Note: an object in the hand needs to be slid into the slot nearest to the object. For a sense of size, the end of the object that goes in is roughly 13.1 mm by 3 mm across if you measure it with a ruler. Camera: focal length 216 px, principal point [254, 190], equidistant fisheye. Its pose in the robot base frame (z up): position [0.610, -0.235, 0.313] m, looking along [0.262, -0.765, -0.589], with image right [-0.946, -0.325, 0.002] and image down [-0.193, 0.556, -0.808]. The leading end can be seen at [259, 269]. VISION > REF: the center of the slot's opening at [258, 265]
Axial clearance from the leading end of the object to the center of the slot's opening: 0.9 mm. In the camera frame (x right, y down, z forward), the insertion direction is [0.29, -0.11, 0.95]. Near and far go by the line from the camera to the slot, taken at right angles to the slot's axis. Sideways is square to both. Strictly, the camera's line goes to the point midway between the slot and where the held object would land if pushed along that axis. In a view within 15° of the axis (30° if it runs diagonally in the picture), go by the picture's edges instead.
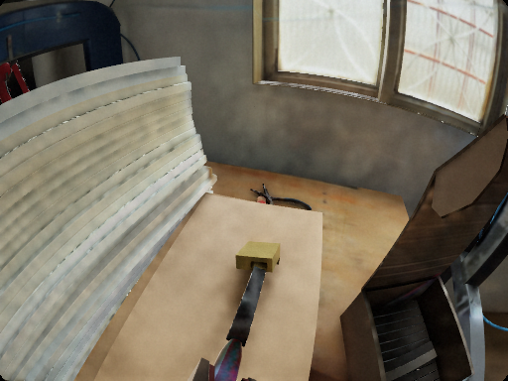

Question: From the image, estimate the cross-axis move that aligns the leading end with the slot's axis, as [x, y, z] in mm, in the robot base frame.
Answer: [2.0, -1.7, 3.2]
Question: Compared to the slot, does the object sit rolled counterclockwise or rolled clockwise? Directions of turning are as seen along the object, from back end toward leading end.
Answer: clockwise
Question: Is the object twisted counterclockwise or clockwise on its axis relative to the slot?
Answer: clockwise
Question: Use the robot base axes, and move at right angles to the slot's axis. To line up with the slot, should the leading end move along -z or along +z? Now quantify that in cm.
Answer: +z, 0.32 cm
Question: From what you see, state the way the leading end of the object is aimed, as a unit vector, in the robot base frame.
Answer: [0.12, -0.88, -0.46]
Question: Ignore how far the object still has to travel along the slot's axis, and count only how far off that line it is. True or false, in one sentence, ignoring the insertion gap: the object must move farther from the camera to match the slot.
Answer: False, it must not move farther from the camera.
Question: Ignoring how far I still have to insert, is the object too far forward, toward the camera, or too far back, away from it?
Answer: It's too far back.
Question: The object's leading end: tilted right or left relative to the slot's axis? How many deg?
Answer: left, 7 deg
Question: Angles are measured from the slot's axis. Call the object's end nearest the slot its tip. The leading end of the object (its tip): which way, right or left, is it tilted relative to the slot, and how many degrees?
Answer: Left, 7°
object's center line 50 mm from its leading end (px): [250, 297]
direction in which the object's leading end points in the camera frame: [0.17, -0.14, 0.98]
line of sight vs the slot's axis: 30 deg
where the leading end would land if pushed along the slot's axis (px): [260, 268]
